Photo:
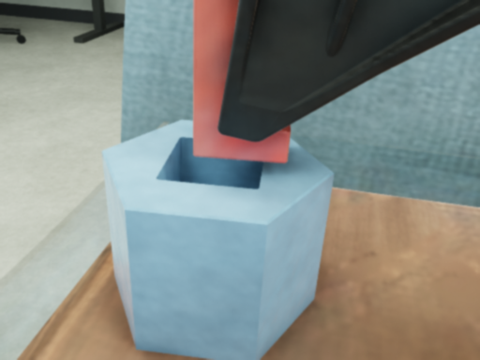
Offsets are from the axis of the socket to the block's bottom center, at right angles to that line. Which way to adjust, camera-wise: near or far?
Near.
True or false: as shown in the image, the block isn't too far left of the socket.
True
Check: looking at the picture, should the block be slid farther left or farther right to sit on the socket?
Farther left
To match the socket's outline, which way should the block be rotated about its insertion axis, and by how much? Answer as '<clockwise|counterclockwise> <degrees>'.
clockwise 3
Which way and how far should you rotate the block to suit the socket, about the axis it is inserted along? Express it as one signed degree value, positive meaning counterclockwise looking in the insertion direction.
-3°
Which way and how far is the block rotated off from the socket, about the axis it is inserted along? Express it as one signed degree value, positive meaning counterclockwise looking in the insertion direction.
+3°
